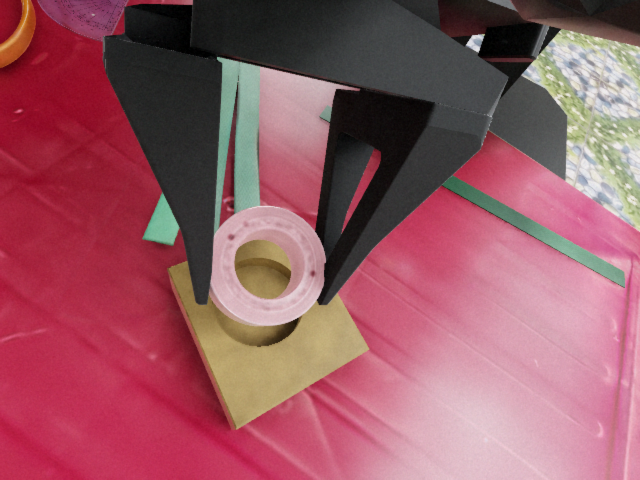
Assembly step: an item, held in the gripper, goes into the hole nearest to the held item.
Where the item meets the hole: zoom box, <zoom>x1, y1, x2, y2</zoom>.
<zoom>120, 160, 350, 390</zoom>
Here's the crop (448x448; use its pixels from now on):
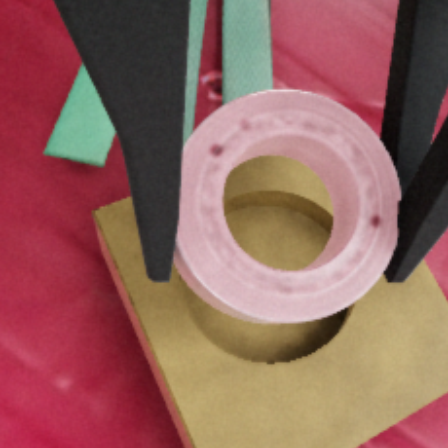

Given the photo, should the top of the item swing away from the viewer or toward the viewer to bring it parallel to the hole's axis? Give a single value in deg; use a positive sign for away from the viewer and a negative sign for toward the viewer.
11.3

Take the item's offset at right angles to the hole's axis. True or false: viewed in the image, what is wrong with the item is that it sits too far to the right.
False

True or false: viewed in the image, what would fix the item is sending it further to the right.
True

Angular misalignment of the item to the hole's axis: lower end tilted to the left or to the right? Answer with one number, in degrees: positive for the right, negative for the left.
-8.8

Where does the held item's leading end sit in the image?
x=273, y=215

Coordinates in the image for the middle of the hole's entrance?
x=272, y=271

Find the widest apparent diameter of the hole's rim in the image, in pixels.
180 px

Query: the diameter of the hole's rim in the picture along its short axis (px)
172 px

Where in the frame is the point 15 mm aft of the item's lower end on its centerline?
x=291, y=202

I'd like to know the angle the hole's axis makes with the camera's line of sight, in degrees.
19.0 deg

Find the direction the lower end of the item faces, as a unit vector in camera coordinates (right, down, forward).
[-0.35, 0.23, 0.91]

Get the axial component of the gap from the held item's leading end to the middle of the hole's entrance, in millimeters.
33 mm

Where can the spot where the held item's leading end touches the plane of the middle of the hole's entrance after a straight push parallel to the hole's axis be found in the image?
x=256, y=269

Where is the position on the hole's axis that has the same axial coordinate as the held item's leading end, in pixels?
x=292, y=219
